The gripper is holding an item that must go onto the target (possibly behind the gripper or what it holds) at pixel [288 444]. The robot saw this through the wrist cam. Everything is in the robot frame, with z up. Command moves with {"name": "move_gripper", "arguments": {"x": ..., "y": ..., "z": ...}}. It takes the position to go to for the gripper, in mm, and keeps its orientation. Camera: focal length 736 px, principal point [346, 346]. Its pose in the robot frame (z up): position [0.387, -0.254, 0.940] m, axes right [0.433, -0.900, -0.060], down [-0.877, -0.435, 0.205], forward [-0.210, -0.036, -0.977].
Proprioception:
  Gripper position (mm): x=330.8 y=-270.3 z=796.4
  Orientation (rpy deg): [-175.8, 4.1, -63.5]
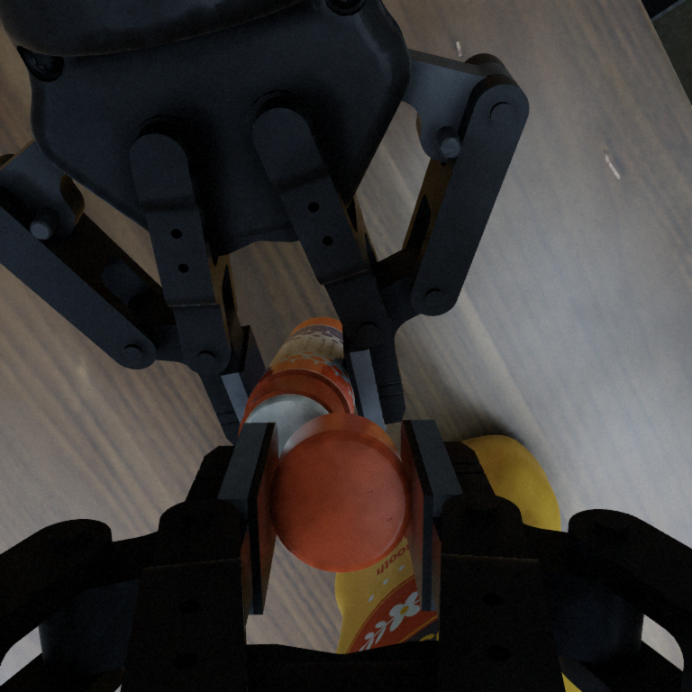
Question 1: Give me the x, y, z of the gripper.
x=330.8 y=-270.3 z=796.4
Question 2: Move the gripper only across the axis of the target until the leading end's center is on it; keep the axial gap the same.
{"name": "move_gripper", "arguments": {"x": 328.7, "y": -257.5, "z": 796.4}}
